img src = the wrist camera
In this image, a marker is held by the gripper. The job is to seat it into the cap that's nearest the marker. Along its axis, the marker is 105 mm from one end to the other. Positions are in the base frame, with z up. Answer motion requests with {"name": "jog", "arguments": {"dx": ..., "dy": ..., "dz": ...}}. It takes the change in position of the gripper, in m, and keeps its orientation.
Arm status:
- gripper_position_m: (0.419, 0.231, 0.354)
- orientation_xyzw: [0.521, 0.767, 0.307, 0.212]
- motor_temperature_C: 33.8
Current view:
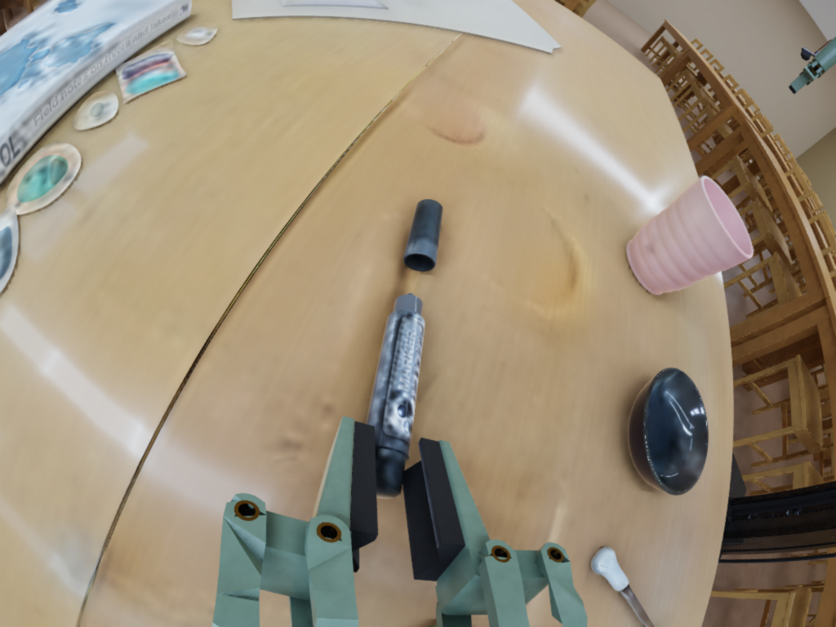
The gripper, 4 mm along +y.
{"name": "jog", "arguments": {"dx": 0.000, "dy": 0.004, "dz": 0.000}}
